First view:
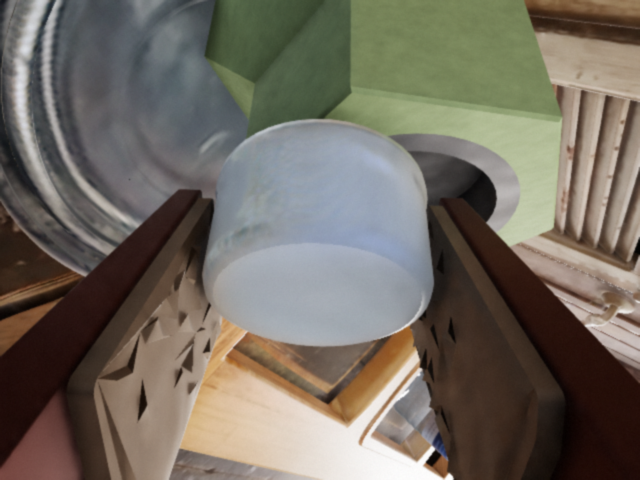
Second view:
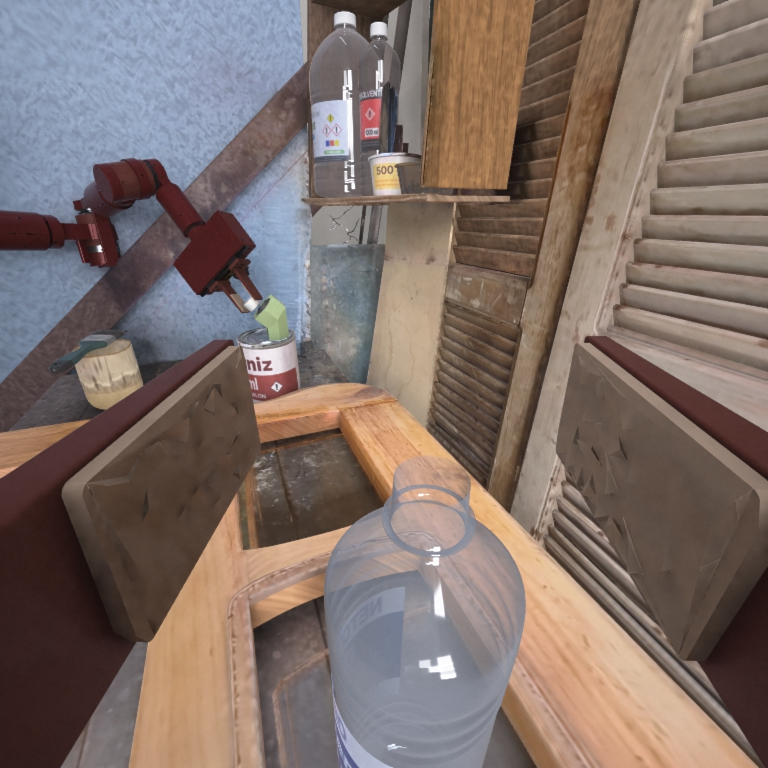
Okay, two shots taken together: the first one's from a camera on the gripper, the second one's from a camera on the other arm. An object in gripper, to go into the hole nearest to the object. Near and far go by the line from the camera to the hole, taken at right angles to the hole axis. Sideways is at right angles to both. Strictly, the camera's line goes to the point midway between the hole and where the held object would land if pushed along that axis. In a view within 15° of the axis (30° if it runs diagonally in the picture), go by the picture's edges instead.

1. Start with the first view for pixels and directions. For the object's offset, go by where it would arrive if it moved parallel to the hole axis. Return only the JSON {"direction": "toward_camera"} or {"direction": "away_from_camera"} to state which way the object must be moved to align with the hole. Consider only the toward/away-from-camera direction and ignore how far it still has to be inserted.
{"direction": "away_from_camera"}
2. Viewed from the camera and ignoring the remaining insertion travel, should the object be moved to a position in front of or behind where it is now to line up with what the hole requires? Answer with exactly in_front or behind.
behind
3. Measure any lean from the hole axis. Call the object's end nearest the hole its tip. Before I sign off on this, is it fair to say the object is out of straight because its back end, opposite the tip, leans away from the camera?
No
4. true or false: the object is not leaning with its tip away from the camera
false
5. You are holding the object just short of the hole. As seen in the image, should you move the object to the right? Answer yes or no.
Yes
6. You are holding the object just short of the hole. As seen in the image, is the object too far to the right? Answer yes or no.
No
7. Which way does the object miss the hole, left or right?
left
